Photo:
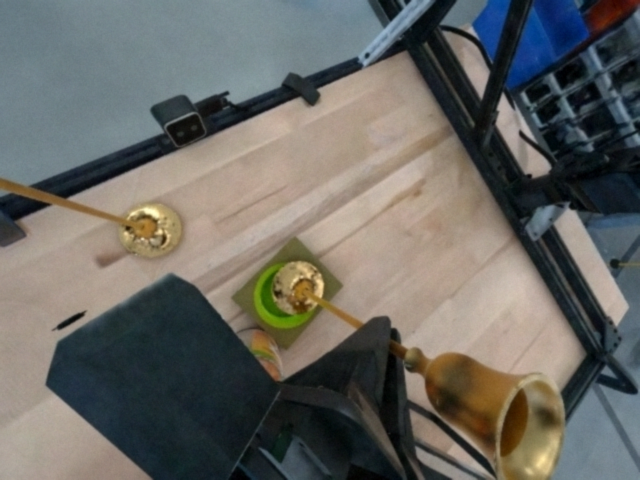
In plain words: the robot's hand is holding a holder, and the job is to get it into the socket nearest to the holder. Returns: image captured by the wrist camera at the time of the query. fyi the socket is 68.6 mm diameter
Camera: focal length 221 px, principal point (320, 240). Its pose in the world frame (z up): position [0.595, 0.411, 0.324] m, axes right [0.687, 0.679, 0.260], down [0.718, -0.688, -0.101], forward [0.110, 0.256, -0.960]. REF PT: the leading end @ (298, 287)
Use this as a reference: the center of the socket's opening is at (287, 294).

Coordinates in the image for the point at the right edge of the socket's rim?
(313, 293)
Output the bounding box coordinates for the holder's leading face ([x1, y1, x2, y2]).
[271, 260, 322, 314]
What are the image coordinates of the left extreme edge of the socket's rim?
(260, 295)
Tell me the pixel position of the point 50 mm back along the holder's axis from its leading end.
(310, 295)
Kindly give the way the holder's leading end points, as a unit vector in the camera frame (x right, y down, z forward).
[-0.36, 0.03, 0.93]
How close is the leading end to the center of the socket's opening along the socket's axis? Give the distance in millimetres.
Hard to tell from nearly end-on: about 0 to 12 mm. A side view would help.
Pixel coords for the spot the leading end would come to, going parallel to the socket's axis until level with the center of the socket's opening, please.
(297, 287)
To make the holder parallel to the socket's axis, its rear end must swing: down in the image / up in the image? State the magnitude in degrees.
Up, 4 degrees
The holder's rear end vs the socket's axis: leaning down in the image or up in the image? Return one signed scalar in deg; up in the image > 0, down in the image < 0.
-4
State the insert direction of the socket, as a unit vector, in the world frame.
[0.00, 0.00, -1.00]
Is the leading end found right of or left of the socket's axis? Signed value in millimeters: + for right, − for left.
+12.5
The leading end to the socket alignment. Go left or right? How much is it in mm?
Left, 12.5 mm
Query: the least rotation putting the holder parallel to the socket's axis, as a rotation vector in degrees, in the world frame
[2, -7, 0]
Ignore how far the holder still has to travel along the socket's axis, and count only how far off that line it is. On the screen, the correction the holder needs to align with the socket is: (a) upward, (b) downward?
(b) downward
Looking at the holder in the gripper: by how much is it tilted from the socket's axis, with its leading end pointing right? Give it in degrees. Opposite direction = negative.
-6
